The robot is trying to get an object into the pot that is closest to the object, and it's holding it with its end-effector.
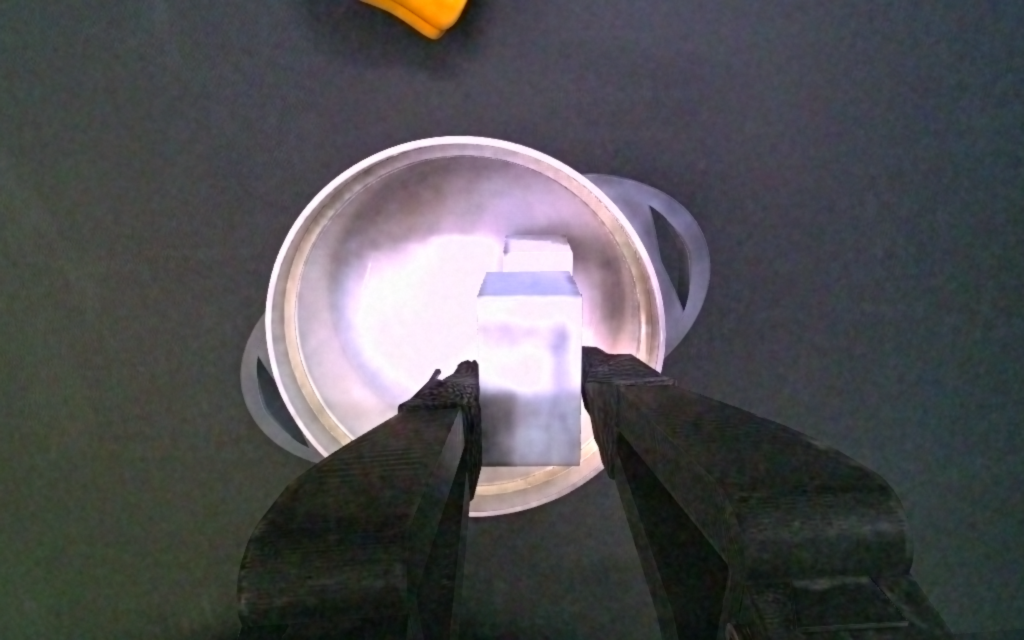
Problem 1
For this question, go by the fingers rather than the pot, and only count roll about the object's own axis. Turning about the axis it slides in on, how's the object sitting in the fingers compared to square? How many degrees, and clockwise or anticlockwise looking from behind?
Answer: 3 degrees clockwise
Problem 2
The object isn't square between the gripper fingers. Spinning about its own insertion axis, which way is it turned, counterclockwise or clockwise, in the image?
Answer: clockwise
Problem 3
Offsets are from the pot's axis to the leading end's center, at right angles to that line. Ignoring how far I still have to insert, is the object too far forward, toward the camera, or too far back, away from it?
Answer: It's too far forward.
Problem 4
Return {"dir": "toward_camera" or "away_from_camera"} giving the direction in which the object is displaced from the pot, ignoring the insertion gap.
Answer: {"dir": "toward_camera"}
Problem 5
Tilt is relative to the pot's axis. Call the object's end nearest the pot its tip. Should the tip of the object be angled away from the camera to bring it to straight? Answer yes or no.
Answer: no
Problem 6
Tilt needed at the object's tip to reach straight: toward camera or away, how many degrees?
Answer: Toward, 4°
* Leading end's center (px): x=528, y=340
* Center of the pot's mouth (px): x=465, y=345
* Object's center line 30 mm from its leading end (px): x=529, y=376
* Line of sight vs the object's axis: 15°
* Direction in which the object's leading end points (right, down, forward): [0.02, -0.23, 0.97]
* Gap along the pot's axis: 11.1 mm
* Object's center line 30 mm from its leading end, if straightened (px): x=529, y=385
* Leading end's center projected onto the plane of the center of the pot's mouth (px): x=527, y=327
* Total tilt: 4°
